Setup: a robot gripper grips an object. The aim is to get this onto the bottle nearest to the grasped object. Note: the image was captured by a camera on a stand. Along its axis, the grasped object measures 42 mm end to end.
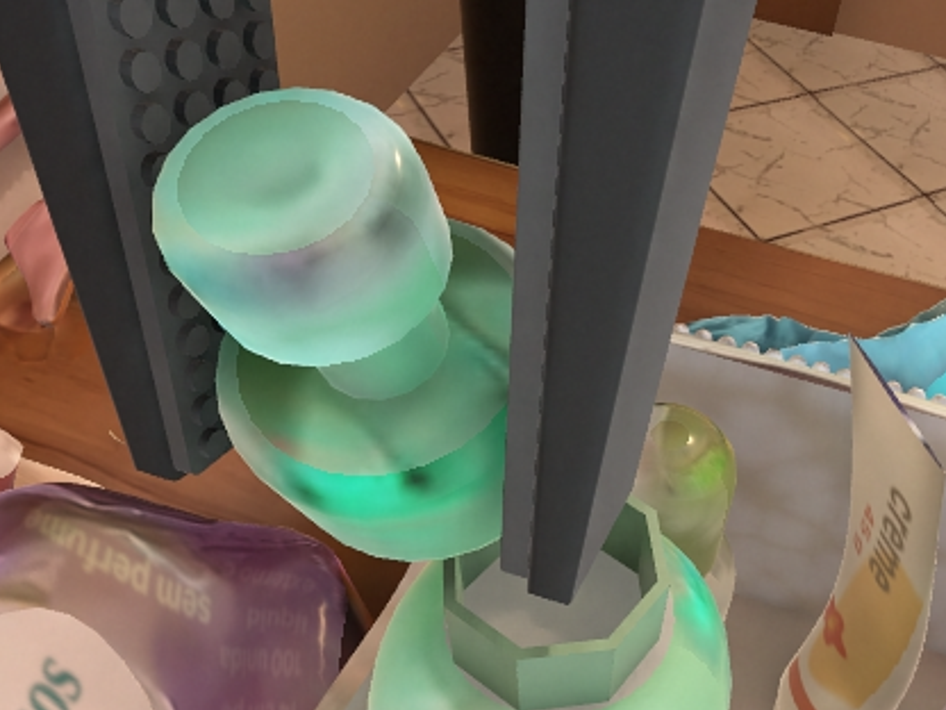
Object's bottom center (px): [433, 421]
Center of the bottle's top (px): [555, 555]
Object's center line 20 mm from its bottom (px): [377, 332]
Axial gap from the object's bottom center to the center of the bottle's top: 12 mm
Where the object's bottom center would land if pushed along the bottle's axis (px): [443, 483]
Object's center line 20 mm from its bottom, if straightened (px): [413, 286]
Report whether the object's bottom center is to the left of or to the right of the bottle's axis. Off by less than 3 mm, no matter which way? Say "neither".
Left
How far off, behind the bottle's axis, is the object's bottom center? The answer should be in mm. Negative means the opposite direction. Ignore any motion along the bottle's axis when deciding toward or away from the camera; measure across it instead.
+12
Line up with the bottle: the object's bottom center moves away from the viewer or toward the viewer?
Toward
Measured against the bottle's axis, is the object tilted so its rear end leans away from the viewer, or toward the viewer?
Toward
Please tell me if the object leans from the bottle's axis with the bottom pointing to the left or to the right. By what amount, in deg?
10° right
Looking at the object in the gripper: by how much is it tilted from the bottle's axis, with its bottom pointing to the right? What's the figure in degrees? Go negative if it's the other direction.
+10
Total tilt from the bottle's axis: 18°
